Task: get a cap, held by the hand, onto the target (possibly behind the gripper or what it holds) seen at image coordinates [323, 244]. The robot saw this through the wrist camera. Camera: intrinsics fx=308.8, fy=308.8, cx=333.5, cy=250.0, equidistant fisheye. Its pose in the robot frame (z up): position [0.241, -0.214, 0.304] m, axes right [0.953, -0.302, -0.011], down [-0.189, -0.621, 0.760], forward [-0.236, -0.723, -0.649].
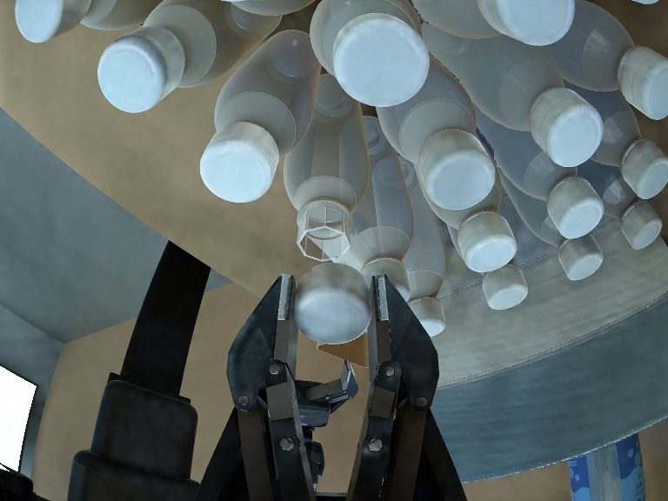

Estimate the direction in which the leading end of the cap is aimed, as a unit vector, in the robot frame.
[-0.10, -0.32, -0.94]
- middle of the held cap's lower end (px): (333, 292)
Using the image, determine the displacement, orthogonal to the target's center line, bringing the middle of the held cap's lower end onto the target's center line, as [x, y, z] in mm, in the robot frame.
[-4.9, 1.7, 0.0]
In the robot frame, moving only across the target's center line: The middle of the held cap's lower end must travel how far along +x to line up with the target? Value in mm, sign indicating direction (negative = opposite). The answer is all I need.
-4.9
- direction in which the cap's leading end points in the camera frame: [0.01, -0.50, 0.87]
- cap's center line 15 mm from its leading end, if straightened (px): (332, 322)
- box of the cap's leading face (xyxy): [297, 261, 369, 319]
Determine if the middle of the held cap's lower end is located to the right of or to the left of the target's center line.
right
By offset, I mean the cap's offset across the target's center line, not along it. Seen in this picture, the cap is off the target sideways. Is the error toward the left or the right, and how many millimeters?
Toward the right, 5.2 mm
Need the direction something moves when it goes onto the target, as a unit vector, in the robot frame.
[0.00, 0.00, -1.00]
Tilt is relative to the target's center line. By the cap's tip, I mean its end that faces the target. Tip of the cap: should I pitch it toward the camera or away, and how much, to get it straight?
Toward, 19°
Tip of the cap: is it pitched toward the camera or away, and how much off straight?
Away, 19°
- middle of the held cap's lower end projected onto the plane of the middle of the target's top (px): (333, 245)
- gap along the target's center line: 28.1 mm
